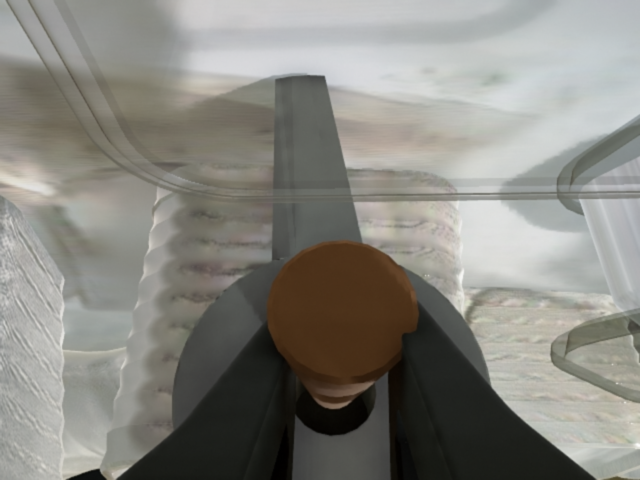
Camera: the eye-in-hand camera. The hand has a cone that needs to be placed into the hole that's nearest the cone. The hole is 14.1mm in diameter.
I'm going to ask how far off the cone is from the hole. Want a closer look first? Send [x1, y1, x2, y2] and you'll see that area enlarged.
[230, 250, 460, 480]
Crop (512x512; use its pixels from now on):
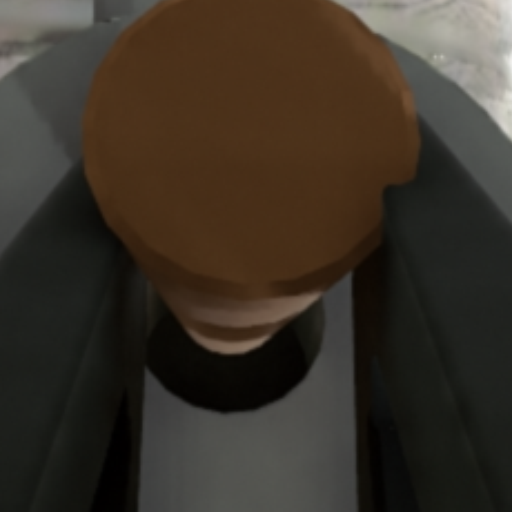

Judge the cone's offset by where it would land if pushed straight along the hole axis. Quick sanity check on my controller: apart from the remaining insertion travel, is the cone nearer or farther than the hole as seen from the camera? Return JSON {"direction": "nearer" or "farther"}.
{"direction": "farther"}

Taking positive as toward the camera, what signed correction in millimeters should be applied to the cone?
+0.6 mm

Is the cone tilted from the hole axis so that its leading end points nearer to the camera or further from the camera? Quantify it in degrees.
3 degrees further

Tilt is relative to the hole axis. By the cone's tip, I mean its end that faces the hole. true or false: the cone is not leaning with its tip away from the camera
false
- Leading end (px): (229, 304)
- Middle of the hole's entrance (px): (229, 315)
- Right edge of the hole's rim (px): (325, 325)
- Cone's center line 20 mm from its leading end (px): (238, 232)
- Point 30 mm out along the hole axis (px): (243, 170)
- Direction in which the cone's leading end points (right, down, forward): [-0.01, 0.41, 0.91]

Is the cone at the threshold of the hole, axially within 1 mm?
Yes
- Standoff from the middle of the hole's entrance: 0.7 mm
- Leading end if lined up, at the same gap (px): (229, 312)
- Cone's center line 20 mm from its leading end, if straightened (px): (238, 213)
